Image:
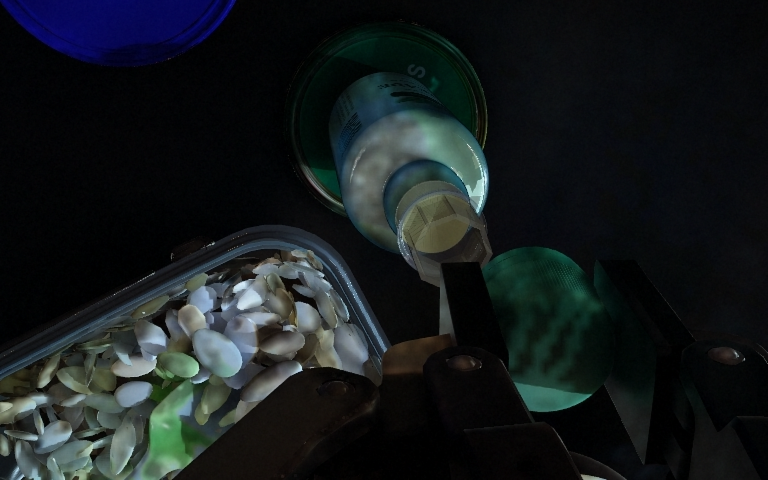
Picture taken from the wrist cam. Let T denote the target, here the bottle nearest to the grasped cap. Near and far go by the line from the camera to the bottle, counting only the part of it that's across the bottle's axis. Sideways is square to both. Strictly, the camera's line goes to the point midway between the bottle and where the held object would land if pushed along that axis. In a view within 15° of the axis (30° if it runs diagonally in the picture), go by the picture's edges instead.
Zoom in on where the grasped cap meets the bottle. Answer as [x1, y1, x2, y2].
[350, 80, 640, 370]
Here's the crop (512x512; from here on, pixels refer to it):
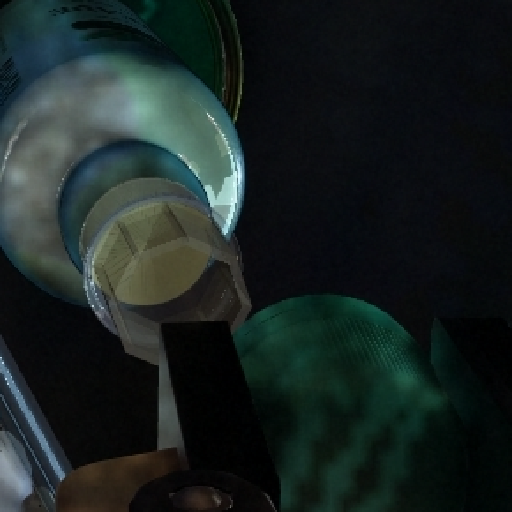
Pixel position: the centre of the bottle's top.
(180, 305)
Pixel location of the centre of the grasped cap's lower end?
(314, 395)
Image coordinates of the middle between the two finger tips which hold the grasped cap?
(321, 401)
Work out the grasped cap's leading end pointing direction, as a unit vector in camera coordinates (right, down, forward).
[-0.03, -0.36, 0.93]
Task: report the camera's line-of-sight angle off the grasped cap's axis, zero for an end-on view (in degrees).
27 degrees
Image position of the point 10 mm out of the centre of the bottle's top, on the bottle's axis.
(193, 329)
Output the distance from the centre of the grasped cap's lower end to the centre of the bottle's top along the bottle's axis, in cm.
4.74 cm
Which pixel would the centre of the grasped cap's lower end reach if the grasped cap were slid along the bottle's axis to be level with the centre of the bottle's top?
(228, 265)
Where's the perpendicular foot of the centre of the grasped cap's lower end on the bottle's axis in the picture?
(254, 444)
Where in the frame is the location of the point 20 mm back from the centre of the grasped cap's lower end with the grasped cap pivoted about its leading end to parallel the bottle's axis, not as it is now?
(366, 472)
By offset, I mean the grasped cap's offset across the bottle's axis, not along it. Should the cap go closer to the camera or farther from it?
Farther
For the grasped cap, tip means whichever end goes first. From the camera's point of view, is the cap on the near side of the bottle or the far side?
The near side.
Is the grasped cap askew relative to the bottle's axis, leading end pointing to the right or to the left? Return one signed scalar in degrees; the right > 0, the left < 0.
5
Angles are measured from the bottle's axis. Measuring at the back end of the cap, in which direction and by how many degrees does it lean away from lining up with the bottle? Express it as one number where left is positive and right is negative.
+5°
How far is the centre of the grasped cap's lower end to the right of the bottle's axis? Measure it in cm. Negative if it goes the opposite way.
0.87
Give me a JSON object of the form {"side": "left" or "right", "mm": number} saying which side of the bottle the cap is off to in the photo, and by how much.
{"side": "right", "mm": 8.7}
